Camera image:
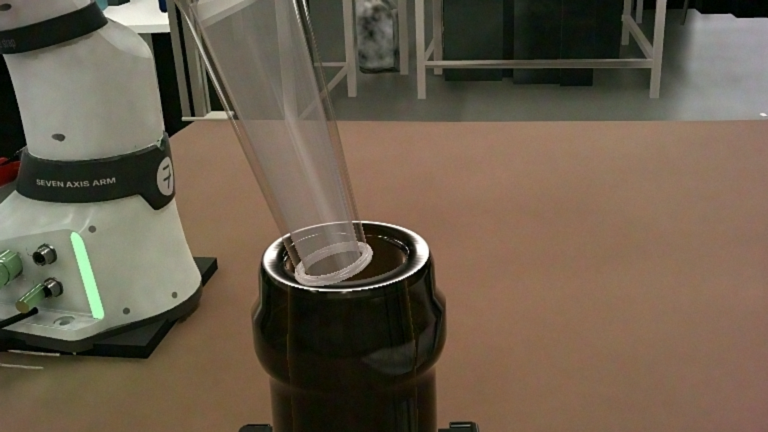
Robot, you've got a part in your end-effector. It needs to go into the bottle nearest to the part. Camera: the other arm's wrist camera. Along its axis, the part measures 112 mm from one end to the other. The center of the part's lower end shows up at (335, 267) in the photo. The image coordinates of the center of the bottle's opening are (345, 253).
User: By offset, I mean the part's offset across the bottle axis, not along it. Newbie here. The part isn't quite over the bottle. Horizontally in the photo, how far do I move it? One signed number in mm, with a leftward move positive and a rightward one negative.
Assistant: -2 mm
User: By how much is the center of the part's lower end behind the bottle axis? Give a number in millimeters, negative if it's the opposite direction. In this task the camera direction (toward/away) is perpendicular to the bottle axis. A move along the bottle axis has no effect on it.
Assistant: -11
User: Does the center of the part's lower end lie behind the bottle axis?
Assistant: no
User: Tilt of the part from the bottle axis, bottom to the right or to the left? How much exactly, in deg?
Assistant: 14° right
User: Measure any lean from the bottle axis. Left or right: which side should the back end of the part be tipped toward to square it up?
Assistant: Right
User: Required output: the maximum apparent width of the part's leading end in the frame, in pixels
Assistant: 82
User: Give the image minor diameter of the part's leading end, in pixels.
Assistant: 32
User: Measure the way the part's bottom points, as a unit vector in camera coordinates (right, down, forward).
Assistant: [0.28, 0.89, 0.35]
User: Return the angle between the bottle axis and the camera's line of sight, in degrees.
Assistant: 66
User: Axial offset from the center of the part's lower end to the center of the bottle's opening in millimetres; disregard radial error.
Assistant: 3 mm
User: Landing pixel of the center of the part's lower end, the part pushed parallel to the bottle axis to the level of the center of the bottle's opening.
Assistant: (336, 283)
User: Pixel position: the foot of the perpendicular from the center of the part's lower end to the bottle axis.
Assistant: (344, 238)
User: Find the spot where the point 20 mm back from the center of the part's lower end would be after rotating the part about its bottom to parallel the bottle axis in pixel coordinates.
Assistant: (326, 141)
